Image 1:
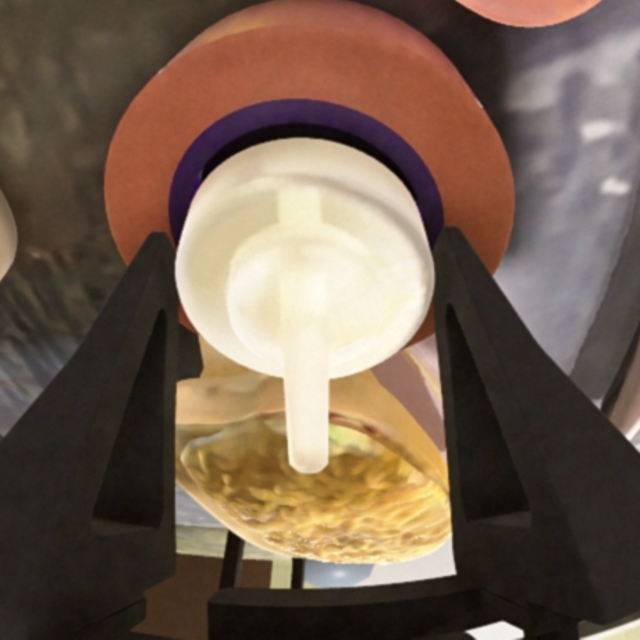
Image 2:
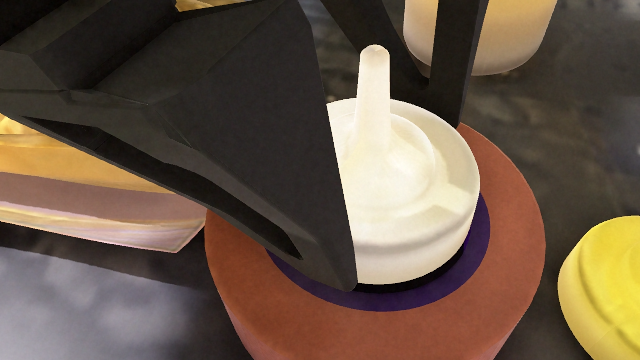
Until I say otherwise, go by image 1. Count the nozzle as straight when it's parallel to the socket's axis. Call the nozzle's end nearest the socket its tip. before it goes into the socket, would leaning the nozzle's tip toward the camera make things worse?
no
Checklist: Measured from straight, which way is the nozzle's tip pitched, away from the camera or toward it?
The tip is pitched 2° away from the camera.
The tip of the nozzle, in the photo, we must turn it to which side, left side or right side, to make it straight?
right
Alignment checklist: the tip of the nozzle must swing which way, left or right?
right
